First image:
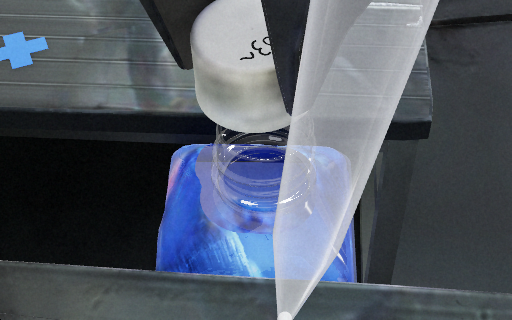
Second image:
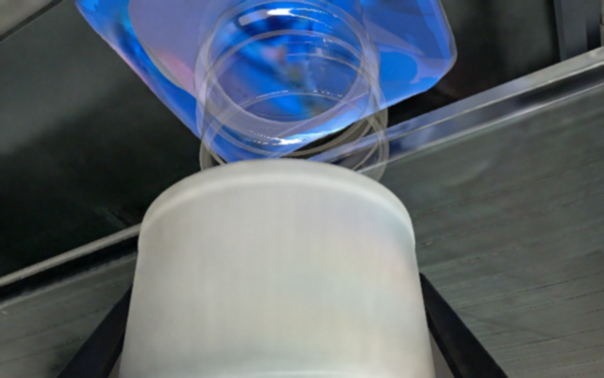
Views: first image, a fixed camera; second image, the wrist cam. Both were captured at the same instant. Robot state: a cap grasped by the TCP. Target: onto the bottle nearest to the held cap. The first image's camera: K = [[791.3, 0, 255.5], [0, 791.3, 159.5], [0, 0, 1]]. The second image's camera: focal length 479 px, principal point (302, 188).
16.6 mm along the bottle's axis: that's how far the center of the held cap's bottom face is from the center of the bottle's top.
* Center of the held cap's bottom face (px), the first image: (257, 87)
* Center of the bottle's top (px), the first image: (265, 125)
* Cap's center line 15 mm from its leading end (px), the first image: (254, 54)
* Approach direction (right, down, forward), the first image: [0.02, 0.68, 0.74]
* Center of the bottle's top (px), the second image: (294, 166)
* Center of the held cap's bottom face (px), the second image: (278, 244)
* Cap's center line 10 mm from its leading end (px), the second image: (278, 305)
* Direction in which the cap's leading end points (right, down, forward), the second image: [-0.03, -0.79, 0.61]
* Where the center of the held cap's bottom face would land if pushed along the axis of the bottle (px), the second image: (278, 167)
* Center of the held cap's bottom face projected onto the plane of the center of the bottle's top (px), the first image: (257, 123)

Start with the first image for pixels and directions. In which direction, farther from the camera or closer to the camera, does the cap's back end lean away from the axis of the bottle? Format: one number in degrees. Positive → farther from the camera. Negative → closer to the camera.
-4

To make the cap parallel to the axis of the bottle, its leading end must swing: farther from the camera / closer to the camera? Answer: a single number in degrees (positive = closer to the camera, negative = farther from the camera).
4

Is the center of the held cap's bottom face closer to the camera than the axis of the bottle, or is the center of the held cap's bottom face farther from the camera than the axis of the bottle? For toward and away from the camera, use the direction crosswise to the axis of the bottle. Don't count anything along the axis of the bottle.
Farther

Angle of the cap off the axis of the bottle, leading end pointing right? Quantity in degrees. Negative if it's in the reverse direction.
2
